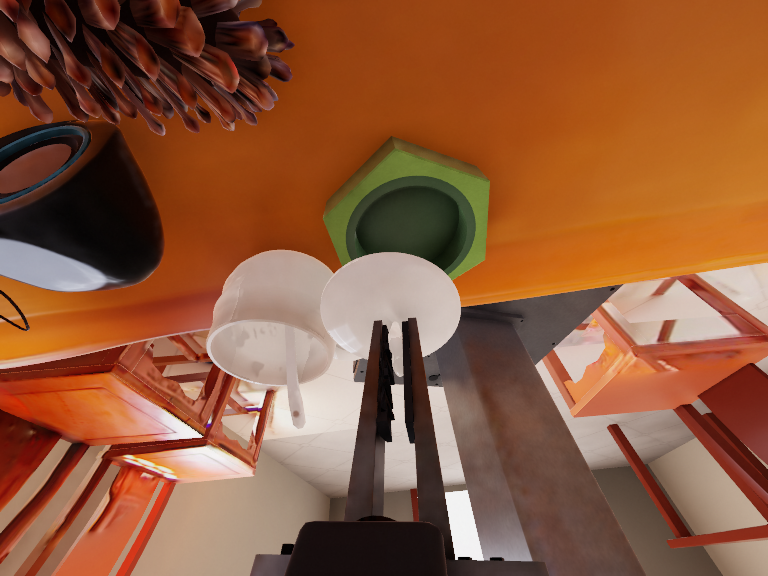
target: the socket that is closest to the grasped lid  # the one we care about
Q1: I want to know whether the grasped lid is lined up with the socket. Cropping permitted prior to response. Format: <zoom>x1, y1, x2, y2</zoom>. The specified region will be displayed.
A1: <zoom>230, 110, 570, 450</zoom>
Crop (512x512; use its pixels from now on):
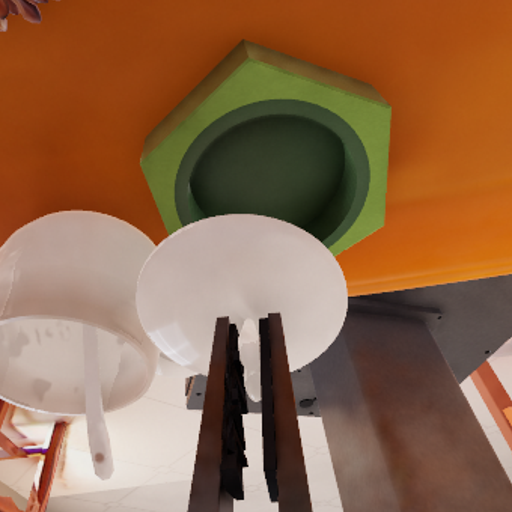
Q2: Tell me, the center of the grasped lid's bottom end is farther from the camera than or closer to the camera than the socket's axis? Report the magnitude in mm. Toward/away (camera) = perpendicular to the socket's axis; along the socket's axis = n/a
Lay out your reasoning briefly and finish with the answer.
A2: Leading end at (241, 305), socket at (272, 197)
Gap along the axis ≈ 55.7 mm
Pushed straight in, it lands at (231, 216)
Its miss has a component of 11.3 px farther from the camera
Scale that way ≈ 1.81 px/mm
Offset = 11.3 / 1.81 = 6.2 mm
=> farther, 6.2 mm
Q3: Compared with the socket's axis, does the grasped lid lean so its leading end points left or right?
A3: right
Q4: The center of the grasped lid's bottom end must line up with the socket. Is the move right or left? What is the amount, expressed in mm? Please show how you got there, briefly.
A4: Leading end at (241, 305), socket at (272, 197)
Gap along the axis ≈ 55.7 mm
Pushed straight in, it lands at (231, 216)
Its miss has a component of 42.8 px left
Scale that way ≈ 2.19 px/mm
Offset = 42.8 / 2.19 = 19.5 mm
=> right, 19.5 mm
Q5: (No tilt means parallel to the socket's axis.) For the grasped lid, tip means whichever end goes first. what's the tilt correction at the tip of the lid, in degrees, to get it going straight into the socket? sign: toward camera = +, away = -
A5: +9°
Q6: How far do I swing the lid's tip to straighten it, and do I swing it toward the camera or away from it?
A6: 9°, toward the camera
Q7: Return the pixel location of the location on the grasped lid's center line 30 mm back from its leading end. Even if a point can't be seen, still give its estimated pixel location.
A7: (239, 369)
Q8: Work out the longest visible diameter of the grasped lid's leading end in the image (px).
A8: 209 px
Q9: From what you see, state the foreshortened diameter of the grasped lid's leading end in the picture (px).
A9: 161 px
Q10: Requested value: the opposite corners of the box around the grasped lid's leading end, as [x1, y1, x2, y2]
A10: [137, 212, 346, 374]
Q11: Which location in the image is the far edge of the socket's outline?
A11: (279, 259)
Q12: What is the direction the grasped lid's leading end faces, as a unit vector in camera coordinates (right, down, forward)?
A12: [0.03, -0.57, 0.82]
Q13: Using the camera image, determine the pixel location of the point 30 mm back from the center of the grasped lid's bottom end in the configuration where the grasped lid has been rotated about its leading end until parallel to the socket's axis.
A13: (248, 377)
